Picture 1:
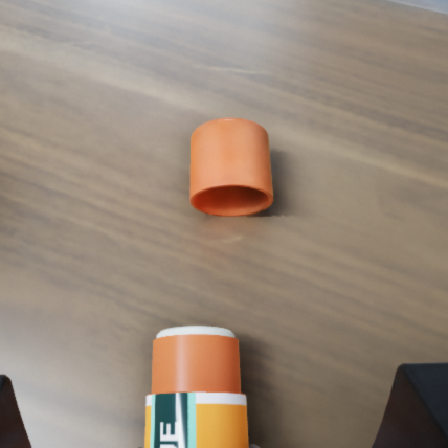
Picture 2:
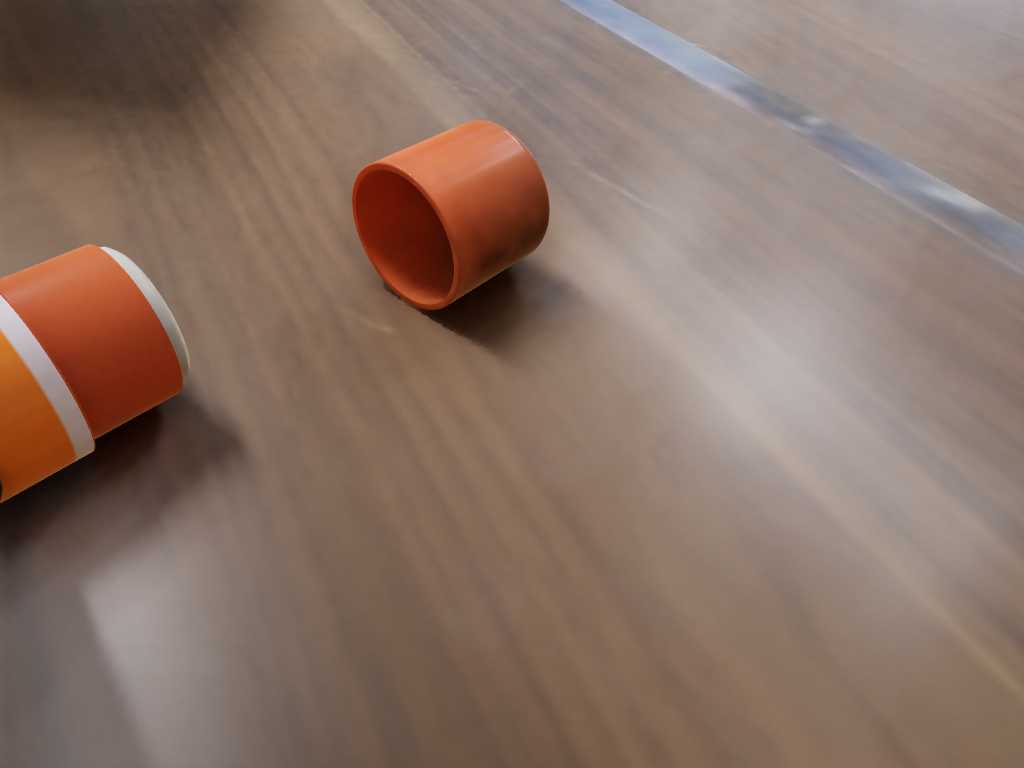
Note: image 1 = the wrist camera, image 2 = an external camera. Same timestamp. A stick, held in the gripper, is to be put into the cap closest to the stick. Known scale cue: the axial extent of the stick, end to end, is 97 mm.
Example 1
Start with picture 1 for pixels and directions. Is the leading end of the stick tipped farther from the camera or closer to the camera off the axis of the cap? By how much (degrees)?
farther, 1°
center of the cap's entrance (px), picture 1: (231, 201)
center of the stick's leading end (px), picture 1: (195, 332)
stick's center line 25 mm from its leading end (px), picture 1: (196, 429)
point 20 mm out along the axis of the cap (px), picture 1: (233, 261)
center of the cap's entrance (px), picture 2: (402, 239)
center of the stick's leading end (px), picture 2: (147, 314)
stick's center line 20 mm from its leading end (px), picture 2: (10, 379)
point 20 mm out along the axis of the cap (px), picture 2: (309, 288)
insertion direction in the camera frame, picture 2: [0.66, -0.50, 0.56]
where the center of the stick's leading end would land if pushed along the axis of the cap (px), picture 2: (358, 213)
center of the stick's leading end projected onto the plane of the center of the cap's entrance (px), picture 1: (195, 201)
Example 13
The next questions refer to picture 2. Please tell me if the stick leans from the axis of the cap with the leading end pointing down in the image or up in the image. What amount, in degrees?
0°
